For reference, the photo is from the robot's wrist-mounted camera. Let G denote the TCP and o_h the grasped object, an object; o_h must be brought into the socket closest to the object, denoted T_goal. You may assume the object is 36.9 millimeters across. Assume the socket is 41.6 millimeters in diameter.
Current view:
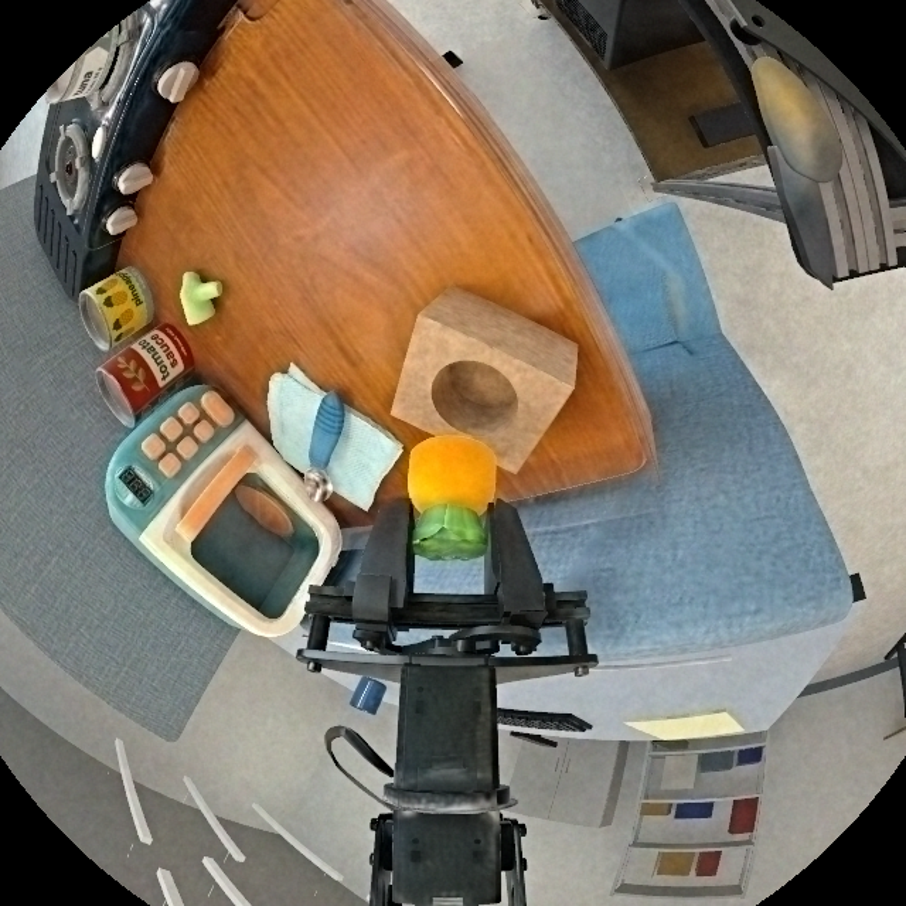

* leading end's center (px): (453, 456)
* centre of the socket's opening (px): (473, 400)
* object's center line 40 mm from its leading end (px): (448, 546)
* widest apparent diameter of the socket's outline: 90 px
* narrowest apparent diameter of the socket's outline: 72 px
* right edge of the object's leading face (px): (493, 463)
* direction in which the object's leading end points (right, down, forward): [0.05, -0.87, 0.50]
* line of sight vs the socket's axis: 37.0°
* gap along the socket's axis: 2.58 cm
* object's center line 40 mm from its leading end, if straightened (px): (419, 528)
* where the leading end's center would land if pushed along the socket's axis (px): (469, 421)
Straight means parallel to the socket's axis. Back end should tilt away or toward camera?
toward
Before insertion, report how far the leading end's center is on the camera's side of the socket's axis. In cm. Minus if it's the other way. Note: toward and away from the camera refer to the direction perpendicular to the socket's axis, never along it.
-1.25
